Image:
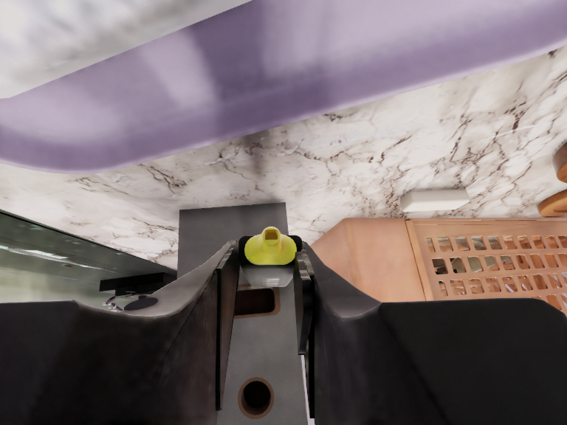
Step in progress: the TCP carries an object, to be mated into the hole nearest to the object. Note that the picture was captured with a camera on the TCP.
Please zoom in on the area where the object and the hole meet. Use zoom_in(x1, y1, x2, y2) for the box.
zoom_in(210, 220, 340, 350)
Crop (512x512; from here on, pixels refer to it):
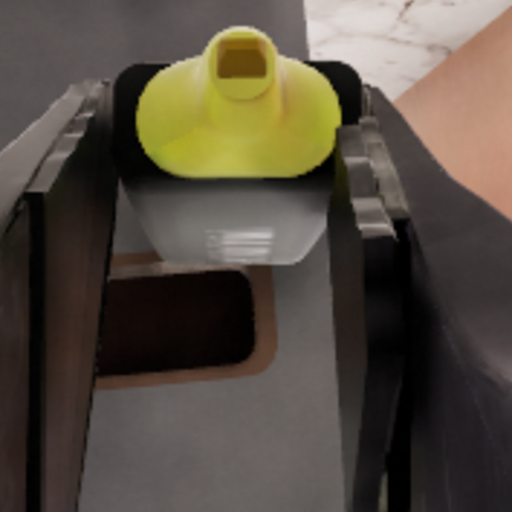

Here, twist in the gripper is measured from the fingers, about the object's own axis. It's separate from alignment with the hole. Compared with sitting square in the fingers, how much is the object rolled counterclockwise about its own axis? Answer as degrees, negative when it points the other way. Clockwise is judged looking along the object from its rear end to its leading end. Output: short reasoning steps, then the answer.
Across its leading end, its midline runs from x=160, y=230 to x=305, y=227
Square in the fingers, that would run from x=160, y=228 to x=305, y=229
So it's rolled about 1° counterclockwise
Answer: 1

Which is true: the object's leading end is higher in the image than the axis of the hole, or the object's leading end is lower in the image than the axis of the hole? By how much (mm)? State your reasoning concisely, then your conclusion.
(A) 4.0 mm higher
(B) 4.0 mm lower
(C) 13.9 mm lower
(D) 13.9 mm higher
Leading end at x=233, y=229, hole at x=162, y=316
Gap along the axis ≈ 1.6 mm
Pushed straight in, it lands at x=233, y=230
Its miss has a component of 86.0 px up in the image
Scale that way ≈ 6.2 px/mm
Offset = 86.0 / 6.2 = 13.9 mm
Answer: D

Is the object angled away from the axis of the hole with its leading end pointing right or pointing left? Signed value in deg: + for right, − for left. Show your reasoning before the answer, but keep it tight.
Leading end at x=233, y=229
50 mm back along its center line: x=236, y=164
If it were straight, that would be at x=227, y=166
The difference has a component of 9.4 px right
At about 7.83 px/mm, that's 9.4 / 7.83 = 1.2 mm
Its rear end leans asin(1.2 / 50) = 1° that way, so its leading end points left
Answer: -1

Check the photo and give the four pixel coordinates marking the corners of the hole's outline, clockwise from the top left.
x=67, y=270, x=249, y=254, x=258, y=362, x=70, y=380
